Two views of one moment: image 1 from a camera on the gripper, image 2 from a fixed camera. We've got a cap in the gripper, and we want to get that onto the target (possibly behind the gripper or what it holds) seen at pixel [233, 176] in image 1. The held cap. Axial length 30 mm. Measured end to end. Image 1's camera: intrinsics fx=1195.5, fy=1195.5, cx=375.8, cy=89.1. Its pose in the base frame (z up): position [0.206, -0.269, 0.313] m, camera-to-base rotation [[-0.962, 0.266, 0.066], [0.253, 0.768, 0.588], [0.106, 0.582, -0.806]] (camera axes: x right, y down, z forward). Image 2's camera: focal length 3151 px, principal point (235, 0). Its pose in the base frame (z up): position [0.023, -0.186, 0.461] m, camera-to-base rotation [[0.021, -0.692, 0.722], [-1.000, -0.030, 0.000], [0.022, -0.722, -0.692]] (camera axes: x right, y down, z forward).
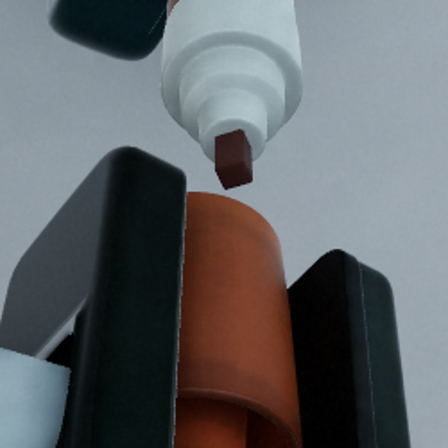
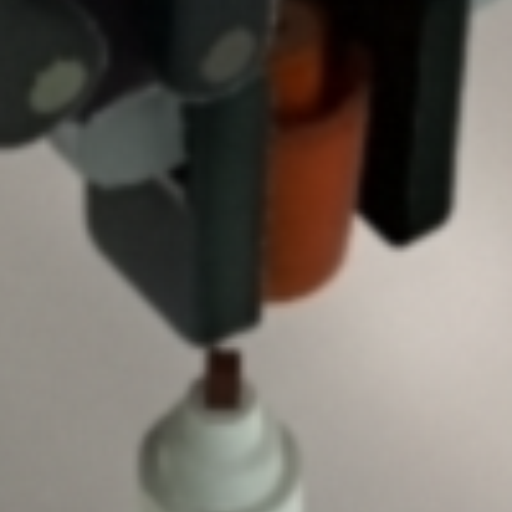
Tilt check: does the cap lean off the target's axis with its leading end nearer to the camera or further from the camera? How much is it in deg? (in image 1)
1° further
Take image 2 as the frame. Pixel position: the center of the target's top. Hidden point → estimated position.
(223, 360)
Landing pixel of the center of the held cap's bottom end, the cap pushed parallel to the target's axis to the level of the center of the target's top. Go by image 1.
(195, 162)
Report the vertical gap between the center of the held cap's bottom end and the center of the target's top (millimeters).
15.4
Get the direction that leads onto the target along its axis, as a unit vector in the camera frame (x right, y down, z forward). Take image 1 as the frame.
[-0.11, -0.58, 0.81]
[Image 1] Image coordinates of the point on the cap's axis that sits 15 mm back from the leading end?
(190, 370)
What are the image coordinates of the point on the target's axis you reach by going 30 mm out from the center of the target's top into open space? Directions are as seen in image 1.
(236, 382)
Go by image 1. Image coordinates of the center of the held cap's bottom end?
(193, 258)
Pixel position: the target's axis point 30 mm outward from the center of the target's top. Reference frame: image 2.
(229, 162)
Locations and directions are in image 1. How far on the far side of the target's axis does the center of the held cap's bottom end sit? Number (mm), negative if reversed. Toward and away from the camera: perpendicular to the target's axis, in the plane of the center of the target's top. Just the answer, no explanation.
-2.0
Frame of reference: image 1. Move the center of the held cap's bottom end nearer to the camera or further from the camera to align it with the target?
further
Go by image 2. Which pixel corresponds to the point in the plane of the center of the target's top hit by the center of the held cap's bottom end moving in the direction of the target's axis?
(256, 336)
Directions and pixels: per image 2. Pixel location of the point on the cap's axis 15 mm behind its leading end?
(265, 136)
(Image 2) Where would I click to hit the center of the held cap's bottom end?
(260, 238)
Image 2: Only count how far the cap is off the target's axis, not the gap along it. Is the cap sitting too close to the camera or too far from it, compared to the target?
Too far
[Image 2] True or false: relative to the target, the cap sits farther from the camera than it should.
True
